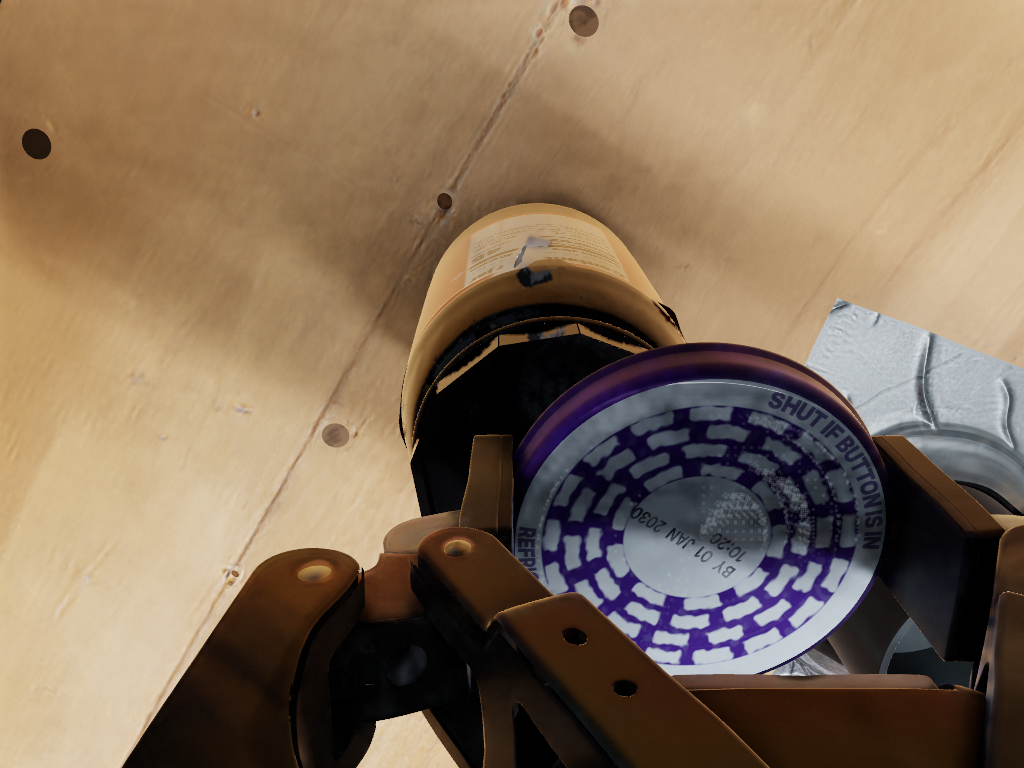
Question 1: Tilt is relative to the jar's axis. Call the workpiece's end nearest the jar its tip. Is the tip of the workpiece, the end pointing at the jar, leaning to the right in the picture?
Yes
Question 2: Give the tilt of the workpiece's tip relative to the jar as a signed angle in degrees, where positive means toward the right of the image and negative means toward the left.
+2°
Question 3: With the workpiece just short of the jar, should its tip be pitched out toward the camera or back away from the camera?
Back away from the camera
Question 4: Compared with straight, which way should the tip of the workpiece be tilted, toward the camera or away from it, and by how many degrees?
Away from the camera, 5°
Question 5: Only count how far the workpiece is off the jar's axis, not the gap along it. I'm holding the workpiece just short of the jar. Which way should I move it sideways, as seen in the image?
Left.
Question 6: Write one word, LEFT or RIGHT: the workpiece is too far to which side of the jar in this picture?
RIGHT
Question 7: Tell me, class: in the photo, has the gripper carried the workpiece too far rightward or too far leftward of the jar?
It has carried it too far rightward.
